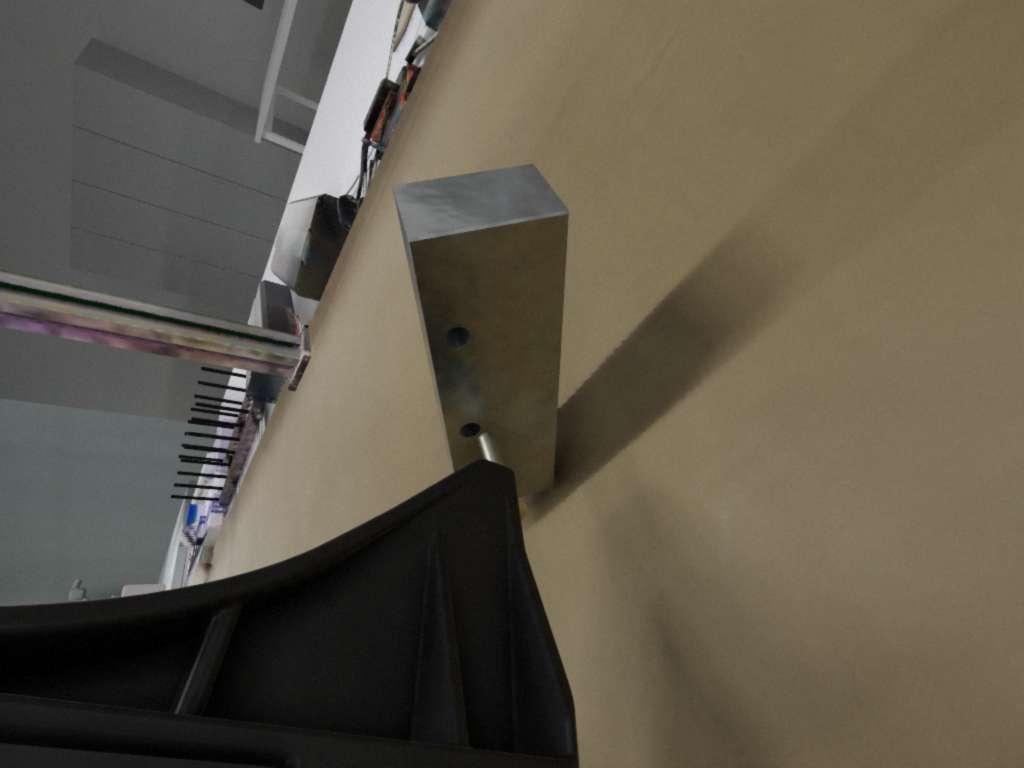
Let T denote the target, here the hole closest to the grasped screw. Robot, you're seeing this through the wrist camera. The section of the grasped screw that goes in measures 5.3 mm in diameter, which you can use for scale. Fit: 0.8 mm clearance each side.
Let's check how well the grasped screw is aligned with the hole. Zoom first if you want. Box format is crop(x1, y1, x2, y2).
crop(440, 390, 540, 490)
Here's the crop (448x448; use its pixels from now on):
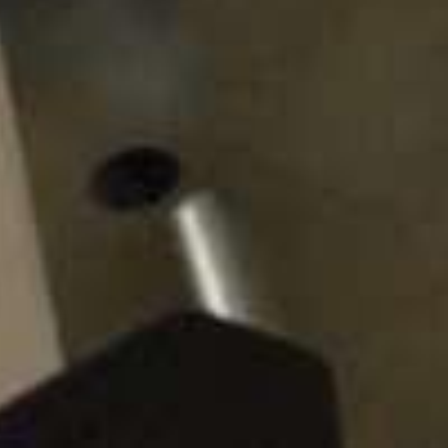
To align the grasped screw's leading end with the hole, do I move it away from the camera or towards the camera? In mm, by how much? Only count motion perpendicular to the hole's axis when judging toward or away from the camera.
away, 0.6 mm
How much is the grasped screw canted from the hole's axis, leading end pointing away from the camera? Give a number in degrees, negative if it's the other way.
-10
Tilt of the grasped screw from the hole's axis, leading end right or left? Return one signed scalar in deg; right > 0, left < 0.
-1
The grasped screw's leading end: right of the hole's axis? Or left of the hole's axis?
right
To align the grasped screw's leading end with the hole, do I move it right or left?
left
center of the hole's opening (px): (134, 180)
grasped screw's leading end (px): (201, 204)
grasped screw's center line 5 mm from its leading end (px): (222, 265)
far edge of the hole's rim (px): (143, 207)
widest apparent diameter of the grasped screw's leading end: 75 px
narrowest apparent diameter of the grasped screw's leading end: 34 px
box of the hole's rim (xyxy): [87, 147, 181, 211]
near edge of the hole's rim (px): (125, 151)
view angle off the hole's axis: 52 degrees
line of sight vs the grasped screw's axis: 63 degrees
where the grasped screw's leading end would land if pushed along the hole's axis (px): (186, 157)
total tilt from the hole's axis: 10 degrees
